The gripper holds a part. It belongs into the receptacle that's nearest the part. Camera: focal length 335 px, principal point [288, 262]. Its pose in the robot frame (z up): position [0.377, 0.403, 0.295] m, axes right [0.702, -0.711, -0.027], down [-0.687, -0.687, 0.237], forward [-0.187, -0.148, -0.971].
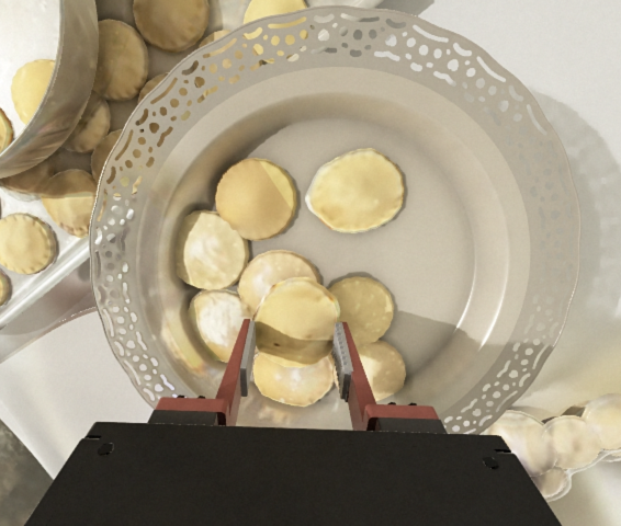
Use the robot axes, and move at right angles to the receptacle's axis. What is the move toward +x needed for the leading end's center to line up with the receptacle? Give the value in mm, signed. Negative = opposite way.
43
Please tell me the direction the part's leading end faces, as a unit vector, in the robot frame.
[0.06, 0.08, -1.00]
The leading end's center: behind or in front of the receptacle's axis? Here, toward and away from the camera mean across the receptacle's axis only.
behind
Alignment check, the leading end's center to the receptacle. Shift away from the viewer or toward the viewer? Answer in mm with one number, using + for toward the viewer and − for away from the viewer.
20
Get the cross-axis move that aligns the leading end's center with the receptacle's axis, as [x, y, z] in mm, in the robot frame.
[42.8, -3.3, 0.0]
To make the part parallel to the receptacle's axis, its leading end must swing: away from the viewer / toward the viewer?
away
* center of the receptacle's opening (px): [350, 274]
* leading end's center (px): [296, 323]
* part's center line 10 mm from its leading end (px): [296, 332]
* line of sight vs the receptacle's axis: 18 deg
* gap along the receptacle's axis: 10 mm
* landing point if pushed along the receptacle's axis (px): [296, 317]
